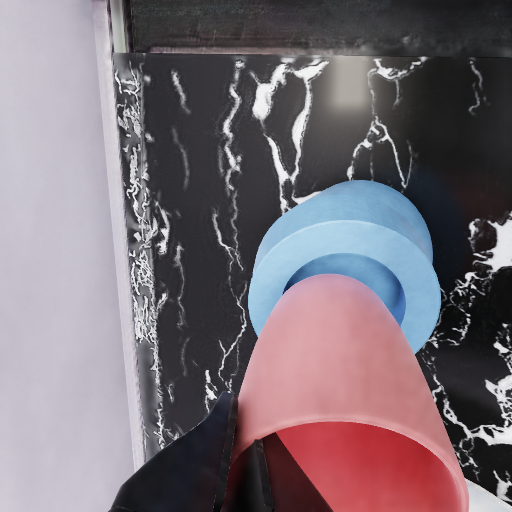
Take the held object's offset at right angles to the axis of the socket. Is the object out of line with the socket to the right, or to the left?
left

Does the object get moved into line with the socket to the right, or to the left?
right

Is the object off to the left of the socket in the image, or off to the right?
It's off to the left.

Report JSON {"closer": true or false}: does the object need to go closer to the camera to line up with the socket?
{"closer": true}

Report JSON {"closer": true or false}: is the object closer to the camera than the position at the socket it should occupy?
{"closer": false}
